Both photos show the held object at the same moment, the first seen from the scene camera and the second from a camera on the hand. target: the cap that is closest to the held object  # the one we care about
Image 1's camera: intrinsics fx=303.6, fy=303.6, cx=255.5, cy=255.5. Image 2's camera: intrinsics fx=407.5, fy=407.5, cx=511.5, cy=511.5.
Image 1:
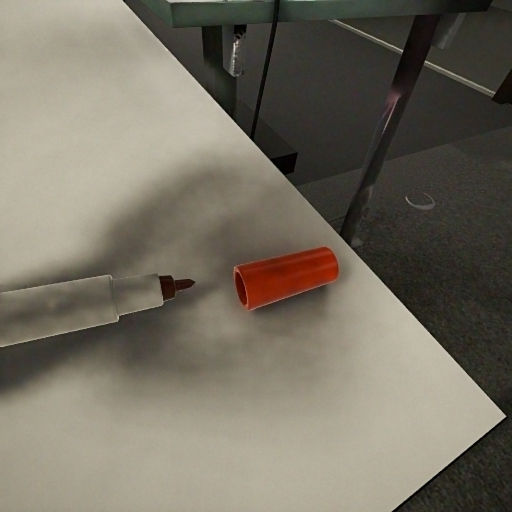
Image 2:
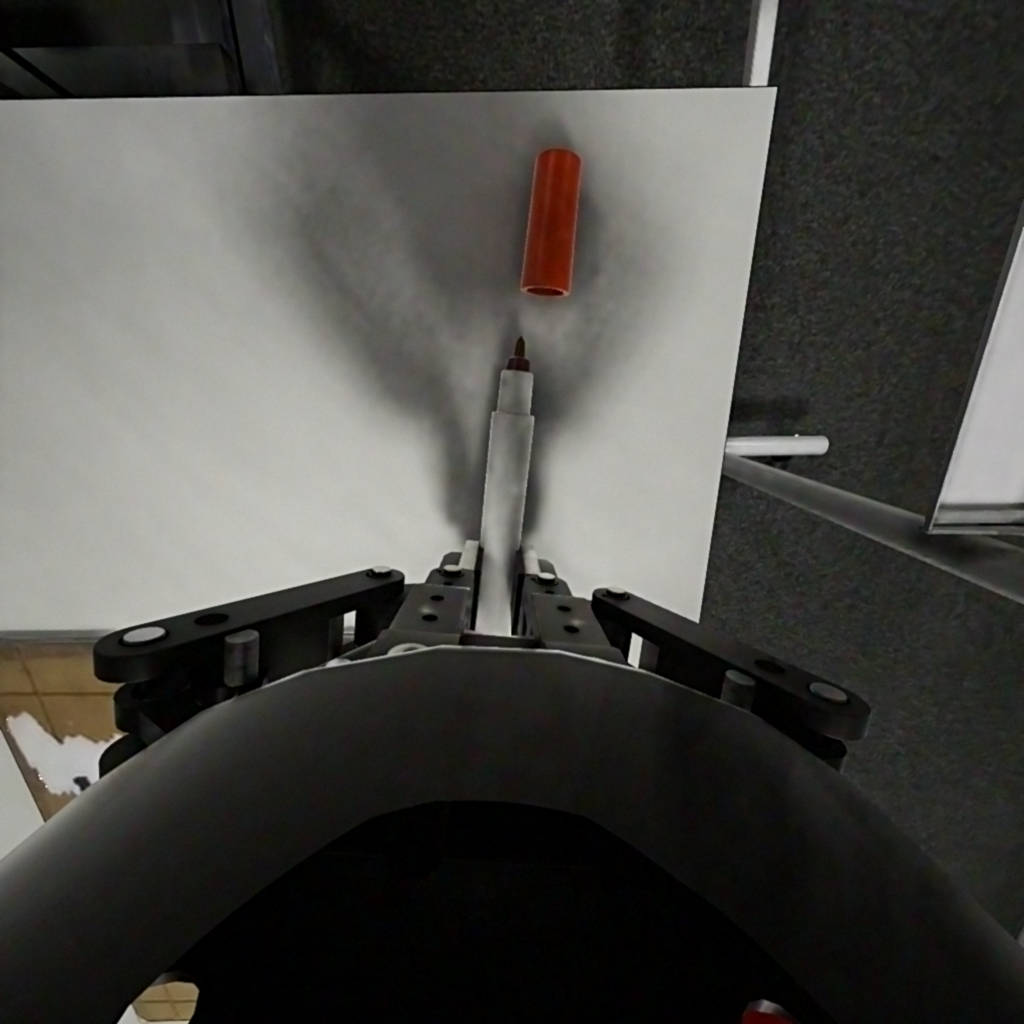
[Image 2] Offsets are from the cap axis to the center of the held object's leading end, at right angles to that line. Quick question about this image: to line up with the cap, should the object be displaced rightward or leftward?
It should be displaced rightward.
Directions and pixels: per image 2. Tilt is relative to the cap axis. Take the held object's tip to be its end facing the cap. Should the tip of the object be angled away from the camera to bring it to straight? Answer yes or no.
no
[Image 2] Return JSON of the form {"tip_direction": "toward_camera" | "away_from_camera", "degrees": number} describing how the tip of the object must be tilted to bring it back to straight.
{"tip_direction": "toward_camera", "degrees": 5}
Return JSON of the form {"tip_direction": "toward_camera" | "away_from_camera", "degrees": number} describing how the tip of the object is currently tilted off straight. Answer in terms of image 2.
{"tip_direction": "away_from_camera", "degrees": 5}
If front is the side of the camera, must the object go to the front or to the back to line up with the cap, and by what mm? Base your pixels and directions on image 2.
To the back, 1.8 mm.
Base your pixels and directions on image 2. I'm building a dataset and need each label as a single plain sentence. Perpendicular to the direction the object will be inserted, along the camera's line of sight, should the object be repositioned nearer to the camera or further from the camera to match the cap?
It should be repositioned further from the camera.
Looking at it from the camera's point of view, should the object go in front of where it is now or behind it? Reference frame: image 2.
behind
